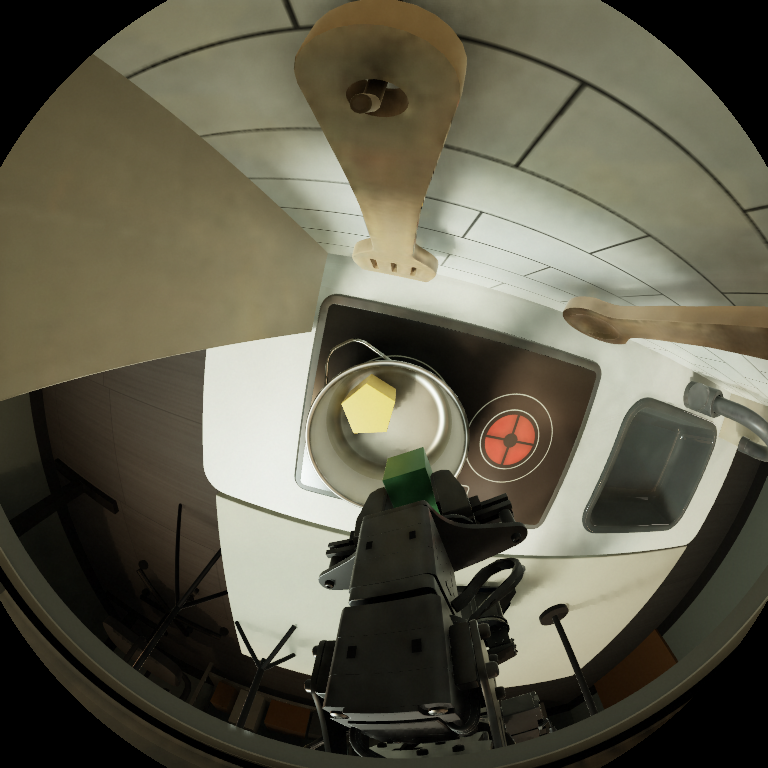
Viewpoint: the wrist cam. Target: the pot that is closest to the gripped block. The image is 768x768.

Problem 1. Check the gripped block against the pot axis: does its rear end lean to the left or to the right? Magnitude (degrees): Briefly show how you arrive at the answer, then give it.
Leading end at (414, 476)
30 mm back along its center line: (414, 497)
If it were straight, that would be at (416, 500)
The difference has a component of 1.9 px to the left
At about 1.64 px/mm, that's 1.9 / 1.64 = 1.2 mm
Its rear end leans asin(1.2 / 30) = 2° that way, so its leading end points to the right
Answer: 2 degrees left

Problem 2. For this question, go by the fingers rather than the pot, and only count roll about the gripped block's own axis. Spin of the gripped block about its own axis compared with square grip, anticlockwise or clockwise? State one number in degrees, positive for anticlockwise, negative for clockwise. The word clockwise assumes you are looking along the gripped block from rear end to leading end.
0

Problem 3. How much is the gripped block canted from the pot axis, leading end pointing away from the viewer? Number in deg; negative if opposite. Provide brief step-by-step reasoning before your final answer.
If it were straight, the gripped block would be seen about 29° from end-on
It's seen about 25° from end-on
Its rear end leans 29 - 25 = 4° toward the viewer, so its leading end points away from the viewer
Answer: +4

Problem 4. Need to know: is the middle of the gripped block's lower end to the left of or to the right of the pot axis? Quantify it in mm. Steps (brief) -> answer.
Leading end at (414, 476), pot at (386, 444)
Gap along the axis ≈ 13.3 mm
Pushed straight in, it lands at (413, 468)
Its miss has a component of 27.4 px to the right
Scale that way ≈ 1.38 px/mm
Offset = 27.4 / 1.38 = 19.9 mm
Answer: 19.9 mm right

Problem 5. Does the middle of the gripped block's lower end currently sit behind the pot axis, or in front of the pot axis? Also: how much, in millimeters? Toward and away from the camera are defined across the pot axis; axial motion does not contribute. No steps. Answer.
19.2 mm behind
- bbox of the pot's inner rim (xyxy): [309, 364, 465, 509]
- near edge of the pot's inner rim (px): (385, 364)
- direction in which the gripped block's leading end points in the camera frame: [0.09, -0.13, 0.99]
